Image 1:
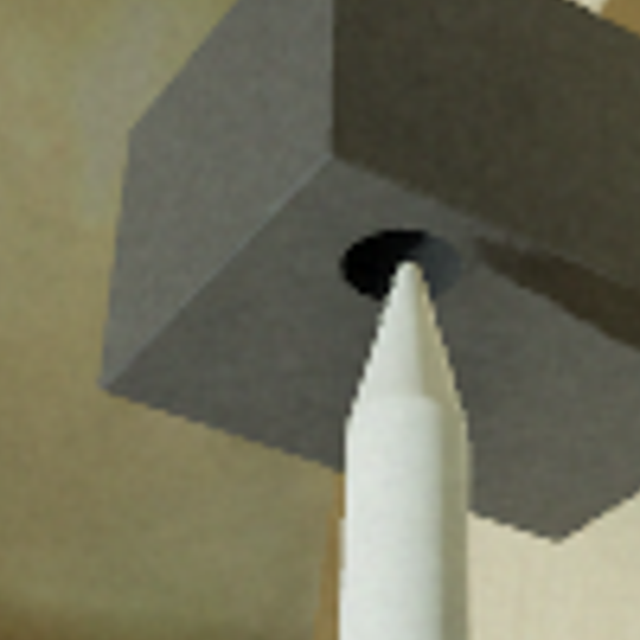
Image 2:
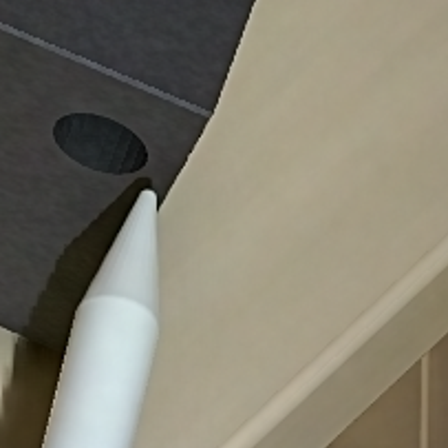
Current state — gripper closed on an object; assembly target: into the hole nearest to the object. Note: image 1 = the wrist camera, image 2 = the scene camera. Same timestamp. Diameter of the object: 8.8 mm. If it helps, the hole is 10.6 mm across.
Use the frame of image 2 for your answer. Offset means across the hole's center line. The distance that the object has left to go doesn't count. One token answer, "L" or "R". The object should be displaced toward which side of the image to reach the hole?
L
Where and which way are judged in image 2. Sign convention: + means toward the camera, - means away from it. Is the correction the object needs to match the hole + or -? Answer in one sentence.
The correction is -.
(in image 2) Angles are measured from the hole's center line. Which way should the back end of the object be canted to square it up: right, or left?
It should be canted left.
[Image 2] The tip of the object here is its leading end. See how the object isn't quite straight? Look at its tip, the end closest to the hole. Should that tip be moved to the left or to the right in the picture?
Right
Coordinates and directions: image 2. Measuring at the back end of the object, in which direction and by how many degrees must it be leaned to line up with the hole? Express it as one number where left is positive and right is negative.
+5°
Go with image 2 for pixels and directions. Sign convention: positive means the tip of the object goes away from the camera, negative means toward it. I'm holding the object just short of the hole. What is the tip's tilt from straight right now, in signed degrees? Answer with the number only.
4
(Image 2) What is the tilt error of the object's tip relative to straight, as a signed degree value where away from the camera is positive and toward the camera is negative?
+4°
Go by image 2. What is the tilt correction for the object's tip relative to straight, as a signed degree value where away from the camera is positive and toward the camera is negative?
-4°
